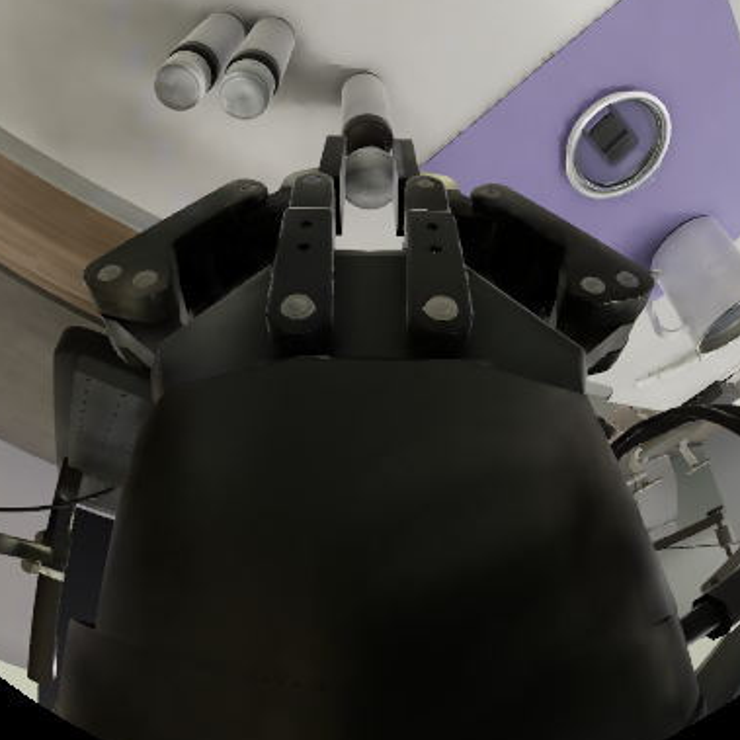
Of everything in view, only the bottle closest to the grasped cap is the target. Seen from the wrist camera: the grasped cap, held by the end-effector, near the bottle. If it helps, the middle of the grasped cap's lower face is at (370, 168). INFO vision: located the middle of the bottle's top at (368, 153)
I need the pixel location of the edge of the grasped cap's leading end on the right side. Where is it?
(396, 167)
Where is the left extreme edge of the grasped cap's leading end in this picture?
(343, 169)
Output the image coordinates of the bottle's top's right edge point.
(386, 152)
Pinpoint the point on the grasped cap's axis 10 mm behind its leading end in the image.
(369, 184)
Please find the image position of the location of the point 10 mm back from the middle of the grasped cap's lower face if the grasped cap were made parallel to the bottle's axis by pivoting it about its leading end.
(371, 183)
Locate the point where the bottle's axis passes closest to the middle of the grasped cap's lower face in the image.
(369, 172)
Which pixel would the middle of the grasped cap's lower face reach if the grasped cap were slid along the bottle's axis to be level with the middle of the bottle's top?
(368, 150)
